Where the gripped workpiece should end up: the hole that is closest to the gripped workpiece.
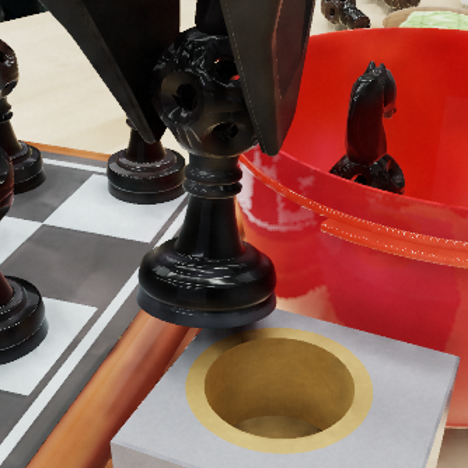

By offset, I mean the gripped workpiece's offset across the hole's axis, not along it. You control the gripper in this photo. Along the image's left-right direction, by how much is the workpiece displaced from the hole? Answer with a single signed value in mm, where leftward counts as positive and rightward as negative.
+16.0 mm
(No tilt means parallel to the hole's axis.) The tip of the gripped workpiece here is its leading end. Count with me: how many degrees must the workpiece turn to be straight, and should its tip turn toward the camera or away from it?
11.6 degrees, away from the camera.
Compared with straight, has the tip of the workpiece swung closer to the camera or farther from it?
closer
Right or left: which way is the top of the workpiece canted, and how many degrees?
Right, 2.4 degrees
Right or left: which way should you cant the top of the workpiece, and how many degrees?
Left, 2.4 degrees
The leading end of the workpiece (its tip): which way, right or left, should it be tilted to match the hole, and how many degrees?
Right, 2.4°
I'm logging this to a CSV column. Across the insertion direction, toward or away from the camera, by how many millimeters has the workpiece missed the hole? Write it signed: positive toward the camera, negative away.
-18.1
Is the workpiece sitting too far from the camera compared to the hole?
Yes
